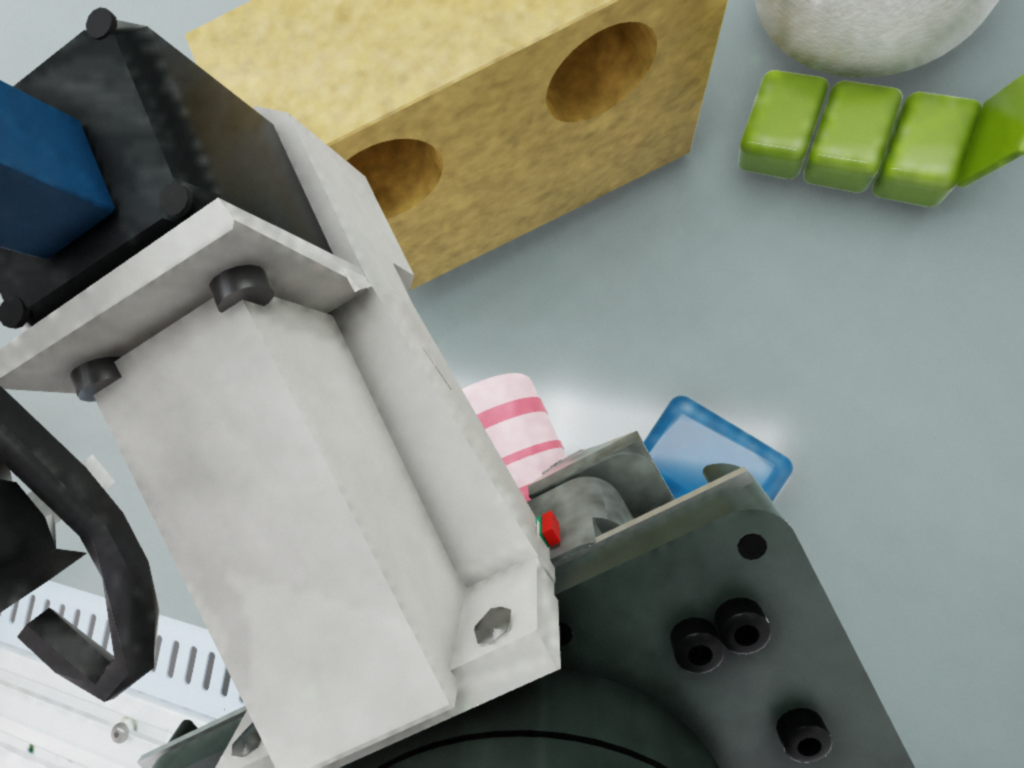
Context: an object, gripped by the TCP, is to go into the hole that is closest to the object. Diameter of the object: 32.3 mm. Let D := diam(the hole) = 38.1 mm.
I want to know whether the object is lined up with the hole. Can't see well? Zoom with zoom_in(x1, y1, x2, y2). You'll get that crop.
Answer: zoom_in(140, 10, 640, 510)
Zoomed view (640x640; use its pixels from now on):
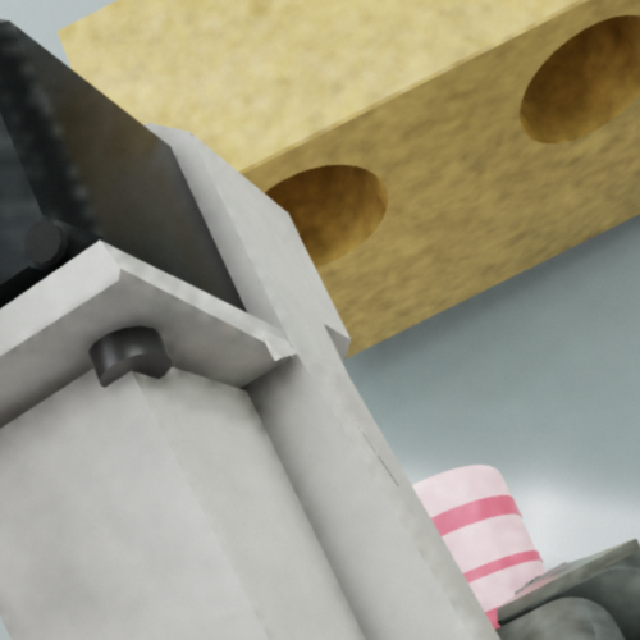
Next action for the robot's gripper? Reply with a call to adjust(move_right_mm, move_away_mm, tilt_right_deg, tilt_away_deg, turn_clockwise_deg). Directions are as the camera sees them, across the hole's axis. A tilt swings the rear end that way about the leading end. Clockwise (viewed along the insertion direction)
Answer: adjust(1.7, -1.7, 1, 1, 0)
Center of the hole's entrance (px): [315, 221]
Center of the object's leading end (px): [432, 494]
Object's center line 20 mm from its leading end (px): [467, 575]
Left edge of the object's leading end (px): [368, 522]
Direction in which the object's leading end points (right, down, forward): [-0.40, -0.88, 0.26]
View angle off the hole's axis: 56°
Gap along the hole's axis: 74.7 mm
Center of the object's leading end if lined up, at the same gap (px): [438, 489]
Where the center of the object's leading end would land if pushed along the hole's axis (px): [310, 228]
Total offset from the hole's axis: 2.4 mm
